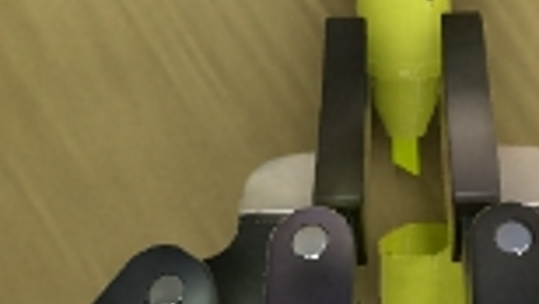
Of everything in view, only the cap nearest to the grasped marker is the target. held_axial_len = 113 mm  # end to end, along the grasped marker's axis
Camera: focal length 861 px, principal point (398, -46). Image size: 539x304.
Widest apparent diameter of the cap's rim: 70 px
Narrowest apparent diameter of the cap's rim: 31 px
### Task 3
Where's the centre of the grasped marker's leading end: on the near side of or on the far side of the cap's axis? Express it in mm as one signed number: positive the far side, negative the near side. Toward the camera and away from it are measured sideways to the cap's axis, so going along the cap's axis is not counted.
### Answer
+2
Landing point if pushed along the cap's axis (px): (420, 235)
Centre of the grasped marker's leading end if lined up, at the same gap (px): (410, 176)
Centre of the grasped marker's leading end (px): (412, 173)
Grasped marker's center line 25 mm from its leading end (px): (409, 41)
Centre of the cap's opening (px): (418, 239)
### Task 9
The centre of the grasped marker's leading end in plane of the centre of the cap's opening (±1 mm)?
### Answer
No
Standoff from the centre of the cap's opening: 12 mm
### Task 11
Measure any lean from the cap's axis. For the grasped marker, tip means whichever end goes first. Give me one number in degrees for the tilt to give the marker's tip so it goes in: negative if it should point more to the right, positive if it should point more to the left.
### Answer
-6°
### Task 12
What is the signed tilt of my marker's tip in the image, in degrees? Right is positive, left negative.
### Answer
-6°
